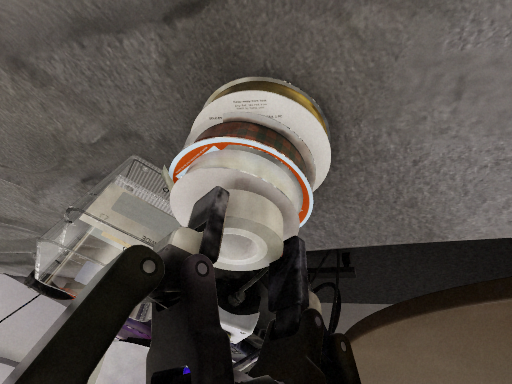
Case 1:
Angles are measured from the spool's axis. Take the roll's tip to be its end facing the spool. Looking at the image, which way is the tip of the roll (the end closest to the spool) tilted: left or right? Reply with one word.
left

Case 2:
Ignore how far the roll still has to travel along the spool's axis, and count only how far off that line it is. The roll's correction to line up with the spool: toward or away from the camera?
Away

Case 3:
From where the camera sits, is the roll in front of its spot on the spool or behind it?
in front

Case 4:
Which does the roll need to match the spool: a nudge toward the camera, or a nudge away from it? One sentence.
It needs a nudge away from the camera.

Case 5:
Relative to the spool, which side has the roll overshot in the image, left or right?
Right

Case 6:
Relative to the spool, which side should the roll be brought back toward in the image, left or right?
Left
